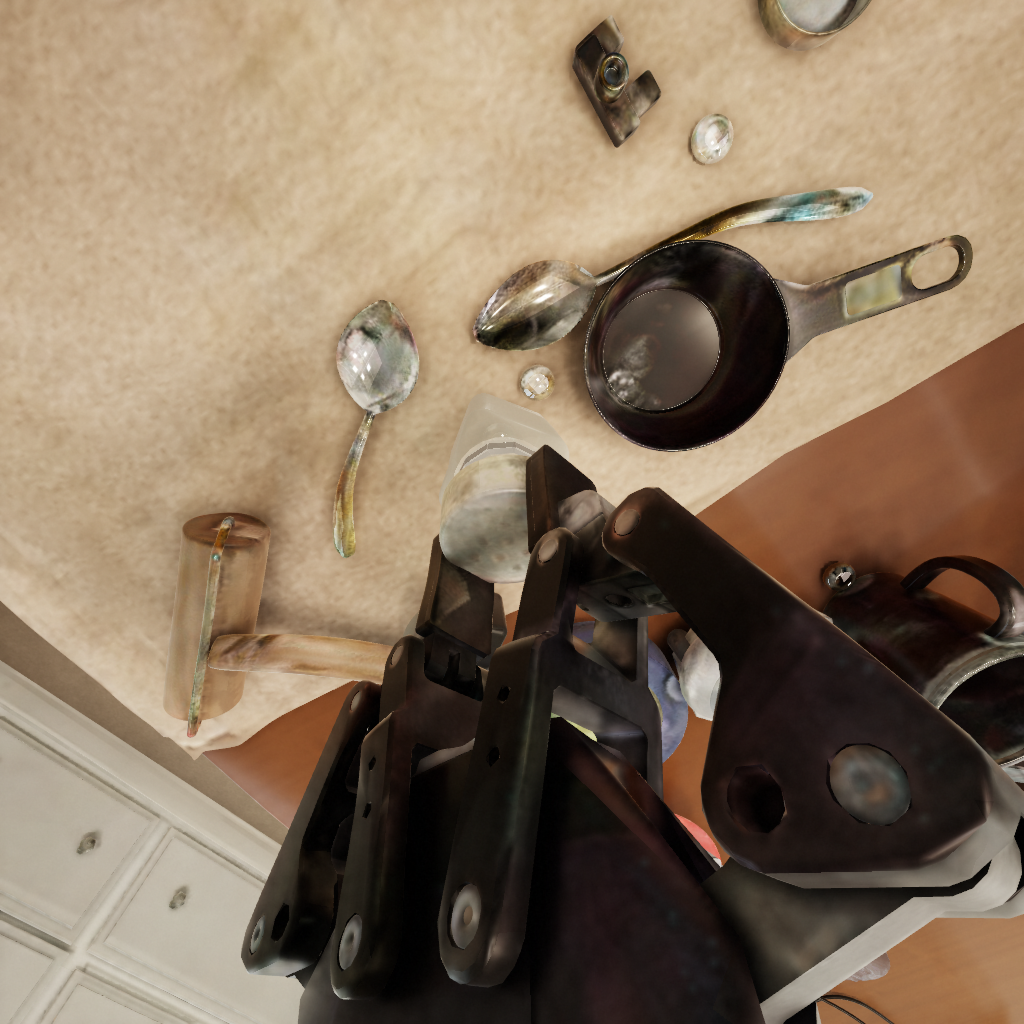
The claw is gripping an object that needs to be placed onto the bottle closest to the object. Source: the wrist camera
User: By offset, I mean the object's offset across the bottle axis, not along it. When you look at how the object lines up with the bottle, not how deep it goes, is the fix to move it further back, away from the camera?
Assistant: Yes

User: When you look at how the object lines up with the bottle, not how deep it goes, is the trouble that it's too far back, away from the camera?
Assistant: No

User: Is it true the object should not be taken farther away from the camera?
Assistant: No

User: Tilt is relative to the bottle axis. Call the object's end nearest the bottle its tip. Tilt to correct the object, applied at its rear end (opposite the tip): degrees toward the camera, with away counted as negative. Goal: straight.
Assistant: 25.7°

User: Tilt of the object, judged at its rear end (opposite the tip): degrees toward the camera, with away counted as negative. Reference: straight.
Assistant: -25.7°

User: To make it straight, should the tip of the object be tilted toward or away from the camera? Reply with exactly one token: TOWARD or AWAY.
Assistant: AWAY
